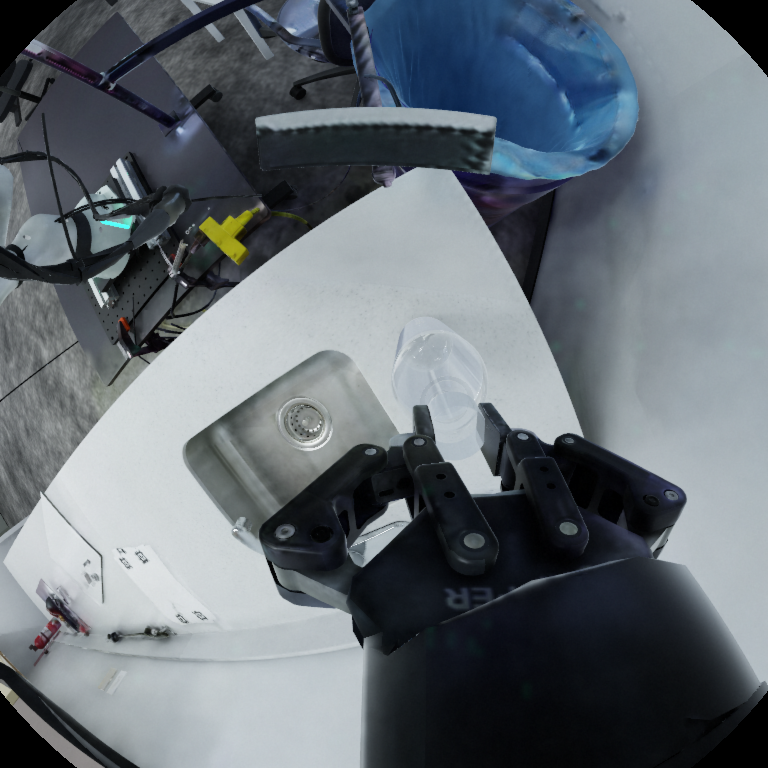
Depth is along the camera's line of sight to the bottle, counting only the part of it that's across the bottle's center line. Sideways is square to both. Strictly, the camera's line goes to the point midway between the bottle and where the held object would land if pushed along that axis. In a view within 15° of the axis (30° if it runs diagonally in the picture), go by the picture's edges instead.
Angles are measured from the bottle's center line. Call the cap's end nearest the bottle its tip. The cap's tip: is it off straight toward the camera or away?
Toward, by 6.4°.

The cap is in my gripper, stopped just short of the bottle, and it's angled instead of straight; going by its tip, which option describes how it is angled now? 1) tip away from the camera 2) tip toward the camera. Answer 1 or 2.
2

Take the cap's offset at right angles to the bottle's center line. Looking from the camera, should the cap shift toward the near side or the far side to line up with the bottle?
Far side

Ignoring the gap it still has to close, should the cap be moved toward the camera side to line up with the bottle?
No

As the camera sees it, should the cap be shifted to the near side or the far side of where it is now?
the far side
